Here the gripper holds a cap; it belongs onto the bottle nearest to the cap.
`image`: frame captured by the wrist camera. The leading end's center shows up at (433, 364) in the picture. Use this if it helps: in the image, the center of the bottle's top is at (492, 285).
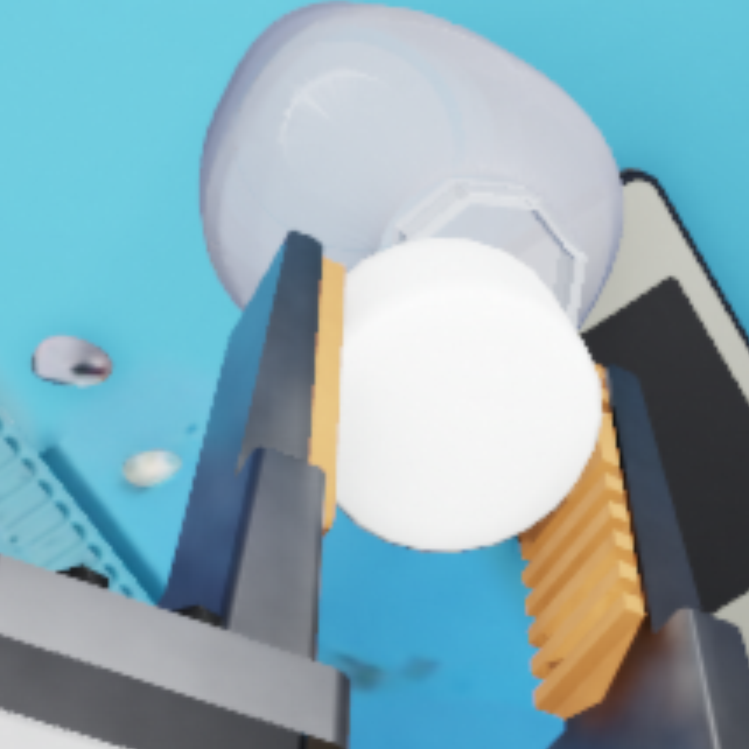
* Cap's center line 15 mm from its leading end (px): (456, 424)
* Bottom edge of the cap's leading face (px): (428, 485)
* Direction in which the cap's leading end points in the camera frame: [-0.11, -0.41, 0.90]
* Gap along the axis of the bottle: 24.8 mm
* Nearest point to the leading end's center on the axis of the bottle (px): (540, 330)
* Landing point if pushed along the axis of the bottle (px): (399, 315)
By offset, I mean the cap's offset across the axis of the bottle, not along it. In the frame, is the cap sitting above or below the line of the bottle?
Below
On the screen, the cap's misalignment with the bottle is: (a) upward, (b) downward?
(b) downward
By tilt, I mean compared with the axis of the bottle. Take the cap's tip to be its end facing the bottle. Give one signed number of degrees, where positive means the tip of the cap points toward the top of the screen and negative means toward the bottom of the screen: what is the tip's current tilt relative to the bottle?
10
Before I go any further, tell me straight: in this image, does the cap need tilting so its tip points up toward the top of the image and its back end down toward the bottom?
No
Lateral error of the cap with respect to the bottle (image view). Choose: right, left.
Left
